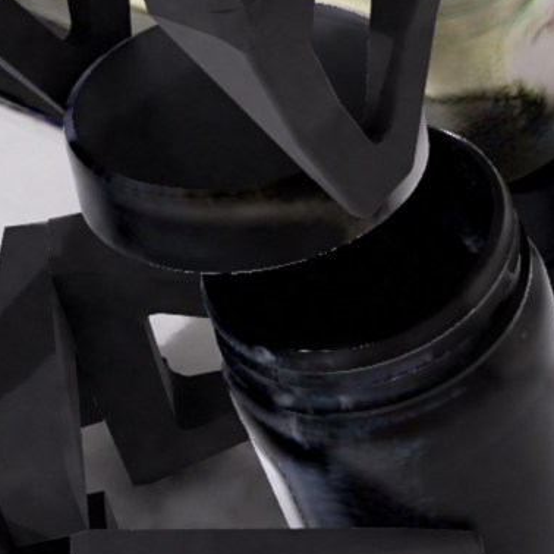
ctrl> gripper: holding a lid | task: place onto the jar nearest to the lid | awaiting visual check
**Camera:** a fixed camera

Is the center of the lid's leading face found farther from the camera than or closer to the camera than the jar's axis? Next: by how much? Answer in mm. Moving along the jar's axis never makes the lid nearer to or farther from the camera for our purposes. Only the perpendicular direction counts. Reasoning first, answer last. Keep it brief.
Lower end at [252, 167], jar at [350, 230]
Gap along the axis ≈ 10.8 mm
Pushed straight on, it lands at [268, 207]
Its miss has a component of 50.5 px farther from the camera
Scale that way ≈ 3.74 px/mm
Offset = 50.5 / 3.74 = 13.5 mm
Answer: 13.5 mm farther
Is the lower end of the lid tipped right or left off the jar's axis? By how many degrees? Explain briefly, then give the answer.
Lower end at [252, 167]
10 mm back along its center line: [244, 121]
If it were straight, that would be at [237, 128]
The difference has a component of 8.7 px right
At about 5.57 px/mm, that's 8.7 / 5.57 = 1.6 mm
Its rear end leans asin(1.6 / 10) = 9° that way, so its lower end points left
Answer: 9 degrees left
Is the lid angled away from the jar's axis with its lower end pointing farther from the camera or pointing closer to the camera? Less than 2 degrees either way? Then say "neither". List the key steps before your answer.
If it were straight, the lid would be seen about 48° from end-on
It's seen about 56° from end-on
Its rear end leans 56 - 48 = 8° farther from the camera, so its lower end points closer to the camera
Answer: Closer
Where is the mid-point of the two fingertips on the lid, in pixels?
[239, 147]
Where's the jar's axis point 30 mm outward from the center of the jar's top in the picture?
[306, 112]
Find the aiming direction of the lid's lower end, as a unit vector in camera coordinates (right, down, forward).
[0.15, 0.76, 0.63]
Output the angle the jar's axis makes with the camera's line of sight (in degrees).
46
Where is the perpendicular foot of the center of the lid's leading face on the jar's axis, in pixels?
[334, 189]
